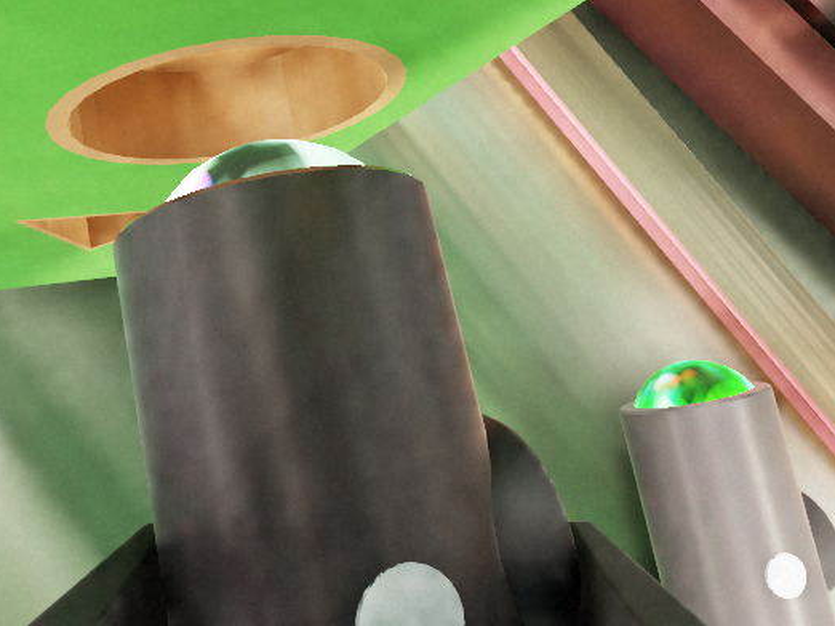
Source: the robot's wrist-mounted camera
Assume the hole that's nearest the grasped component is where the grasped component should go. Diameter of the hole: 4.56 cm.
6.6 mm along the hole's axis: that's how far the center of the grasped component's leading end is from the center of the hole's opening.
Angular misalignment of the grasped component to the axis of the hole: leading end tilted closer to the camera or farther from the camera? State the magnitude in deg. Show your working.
Leading end at [259, 151]
50 mm back along its center line: [329, 510]
If it were straight, that would be at [324, 507]
The difference has a component of 5.8 px closer to the camera
At about 1.32 px/mm, that's 5.8 / 1.32 = 4.4 mm
Its tail end leans asin(4.4 / 50) = 5° that way, so its leading end points farther from the camera
Answer: 5° farther
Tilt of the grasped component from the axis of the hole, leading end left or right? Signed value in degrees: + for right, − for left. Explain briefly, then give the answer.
Leading end at [259, 151]
50 mm back along its center line: [329, 510]
If it were straight, that would be at [324, 507]
The difference has a component of 3.8 px right
At about 7.6 px/mm, that's 3.8 / 7.6 = 0.5 mm
Its tail end leans asin(0.5 / 50) = 1° that way, so its leading end points left
Answer: -1
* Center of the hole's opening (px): [232, 111]
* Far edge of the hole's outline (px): [241, 152]
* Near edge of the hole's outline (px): [219, 50]
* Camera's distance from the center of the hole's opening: 12.0 cm
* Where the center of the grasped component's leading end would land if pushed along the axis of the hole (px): [250, 107]
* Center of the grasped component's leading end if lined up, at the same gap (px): [240, 155]
